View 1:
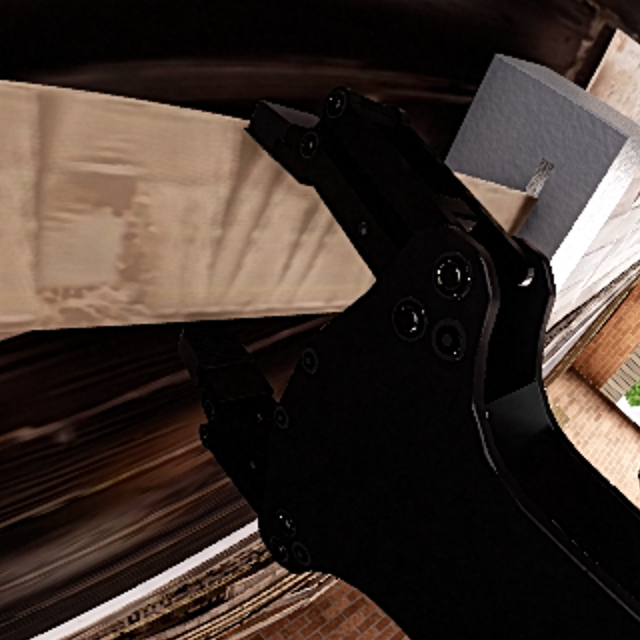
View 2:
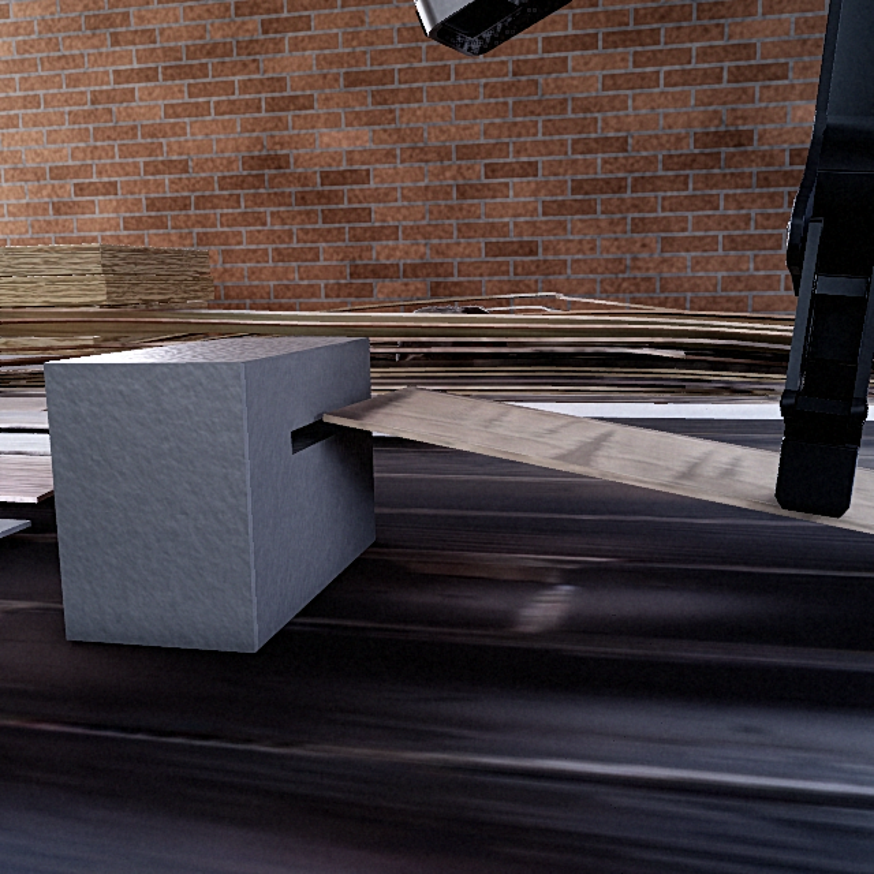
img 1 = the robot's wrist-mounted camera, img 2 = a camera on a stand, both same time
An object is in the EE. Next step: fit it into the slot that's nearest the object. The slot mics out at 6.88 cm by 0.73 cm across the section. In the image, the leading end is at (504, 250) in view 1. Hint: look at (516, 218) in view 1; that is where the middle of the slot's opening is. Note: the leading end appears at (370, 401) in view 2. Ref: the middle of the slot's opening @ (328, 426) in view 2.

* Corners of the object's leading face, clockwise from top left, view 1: (535, 196), (539, 198), (473, 301), (470, 299)
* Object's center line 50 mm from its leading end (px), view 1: (443, 245)
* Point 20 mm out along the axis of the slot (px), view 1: (496, 223)
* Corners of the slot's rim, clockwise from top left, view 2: (291, 431), (358, 403), (358, 422), (292, 455)
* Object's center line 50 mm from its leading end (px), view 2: (503, 427)
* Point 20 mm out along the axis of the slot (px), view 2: (385, 427)
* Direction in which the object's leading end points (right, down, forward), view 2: [-0.91, -0.18, 0.38]
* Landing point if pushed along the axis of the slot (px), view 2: (340, 401)
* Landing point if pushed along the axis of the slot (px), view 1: (514, 246)

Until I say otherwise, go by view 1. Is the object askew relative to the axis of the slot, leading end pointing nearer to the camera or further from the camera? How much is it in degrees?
Further, 4°

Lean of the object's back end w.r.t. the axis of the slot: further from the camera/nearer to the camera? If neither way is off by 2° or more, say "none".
Nearer

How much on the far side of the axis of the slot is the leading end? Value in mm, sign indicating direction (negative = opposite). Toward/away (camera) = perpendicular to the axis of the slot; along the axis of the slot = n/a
6.9

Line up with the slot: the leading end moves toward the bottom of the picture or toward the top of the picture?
Up

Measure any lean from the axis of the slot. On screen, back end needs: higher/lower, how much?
Lower, 13°

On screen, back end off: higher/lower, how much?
Higher, 13°

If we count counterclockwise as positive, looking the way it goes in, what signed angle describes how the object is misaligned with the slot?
3°

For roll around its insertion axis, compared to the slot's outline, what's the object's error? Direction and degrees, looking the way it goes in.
Counterclockwise 3°
